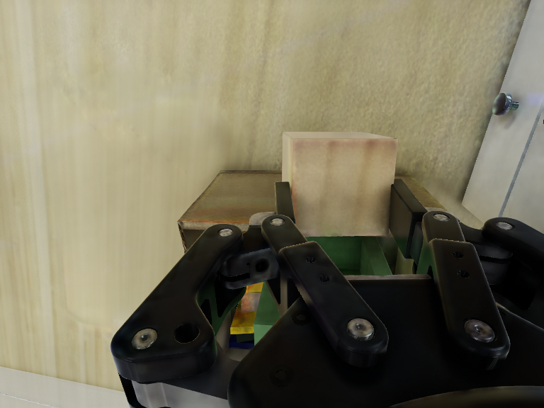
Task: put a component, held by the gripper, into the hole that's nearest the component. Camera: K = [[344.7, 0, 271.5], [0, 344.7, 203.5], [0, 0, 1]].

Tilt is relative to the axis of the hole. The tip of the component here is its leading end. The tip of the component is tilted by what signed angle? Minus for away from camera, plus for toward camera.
+5°
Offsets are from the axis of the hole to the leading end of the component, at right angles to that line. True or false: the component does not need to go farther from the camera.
False
